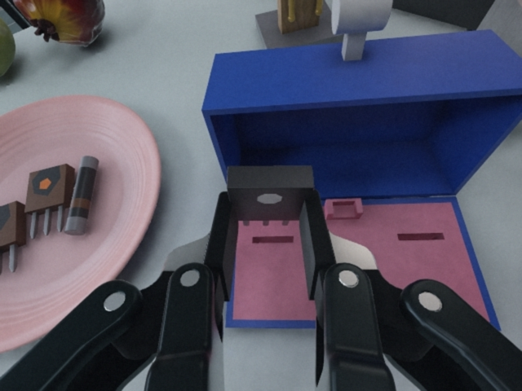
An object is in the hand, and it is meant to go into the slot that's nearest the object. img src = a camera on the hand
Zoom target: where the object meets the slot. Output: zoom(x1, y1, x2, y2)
zoom(220, 170, 330, 280)
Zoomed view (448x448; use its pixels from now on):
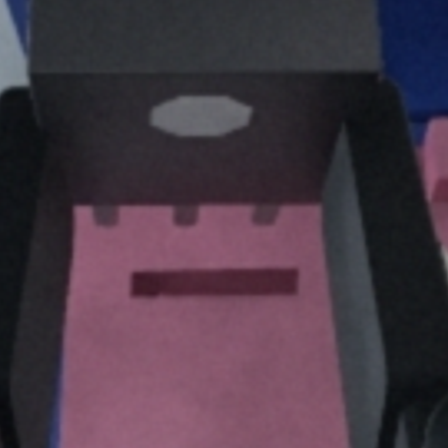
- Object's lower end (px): [183, 223]
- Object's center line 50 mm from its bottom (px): [202, 47]
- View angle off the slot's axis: 16.0 deg
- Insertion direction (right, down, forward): [0.10, 0.42, 0.90]
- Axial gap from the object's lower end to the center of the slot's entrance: 20.5 mm
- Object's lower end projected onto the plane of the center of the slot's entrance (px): [195, 268]
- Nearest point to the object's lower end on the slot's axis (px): [204, 239]
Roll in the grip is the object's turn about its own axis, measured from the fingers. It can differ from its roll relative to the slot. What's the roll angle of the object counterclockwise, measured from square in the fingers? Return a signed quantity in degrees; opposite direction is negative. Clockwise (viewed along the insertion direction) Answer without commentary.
+1.1
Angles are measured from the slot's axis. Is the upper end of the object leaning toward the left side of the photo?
No
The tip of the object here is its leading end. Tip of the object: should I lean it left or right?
Right.
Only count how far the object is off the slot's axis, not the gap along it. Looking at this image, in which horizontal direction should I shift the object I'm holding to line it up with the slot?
To the right.
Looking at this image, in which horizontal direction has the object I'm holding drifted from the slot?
To the left.
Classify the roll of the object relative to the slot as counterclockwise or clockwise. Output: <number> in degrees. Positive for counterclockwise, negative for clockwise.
+1.3
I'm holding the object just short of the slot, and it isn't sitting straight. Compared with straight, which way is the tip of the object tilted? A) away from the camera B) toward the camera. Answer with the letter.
A
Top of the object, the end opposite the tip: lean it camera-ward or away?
Away
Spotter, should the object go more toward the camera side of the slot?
Yes
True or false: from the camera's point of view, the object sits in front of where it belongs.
False
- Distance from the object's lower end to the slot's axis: 3.5 mm
